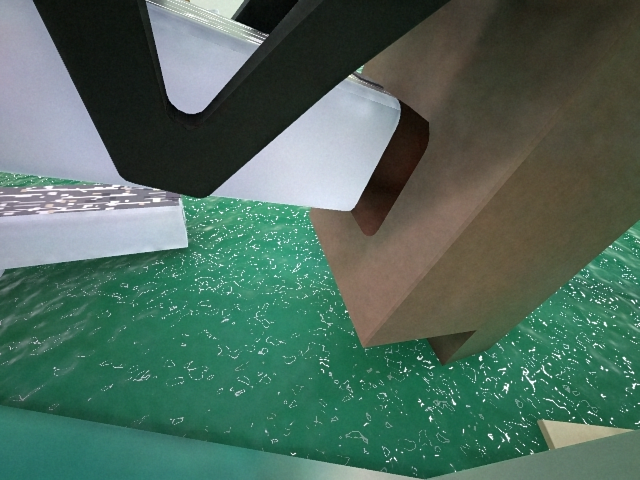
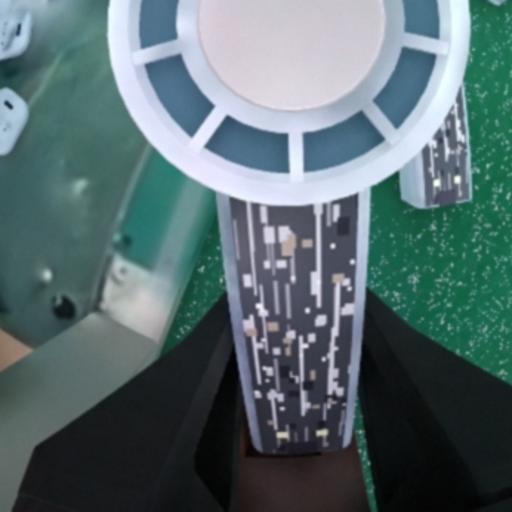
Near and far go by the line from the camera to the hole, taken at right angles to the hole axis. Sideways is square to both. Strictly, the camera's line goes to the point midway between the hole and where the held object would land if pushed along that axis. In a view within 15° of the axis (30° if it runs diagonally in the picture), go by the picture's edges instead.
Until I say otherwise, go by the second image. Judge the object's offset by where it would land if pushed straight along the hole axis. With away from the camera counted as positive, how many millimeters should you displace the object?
1.8 mm
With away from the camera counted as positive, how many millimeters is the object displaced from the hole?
-1.8 mm
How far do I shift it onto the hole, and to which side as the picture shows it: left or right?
6.6 mm to the left
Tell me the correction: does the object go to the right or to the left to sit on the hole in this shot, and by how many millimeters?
To the left, 6.6 millimeters
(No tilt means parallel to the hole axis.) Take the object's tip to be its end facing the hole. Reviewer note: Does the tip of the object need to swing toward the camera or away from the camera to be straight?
The tip needs to swing 1.7° toward the camera.
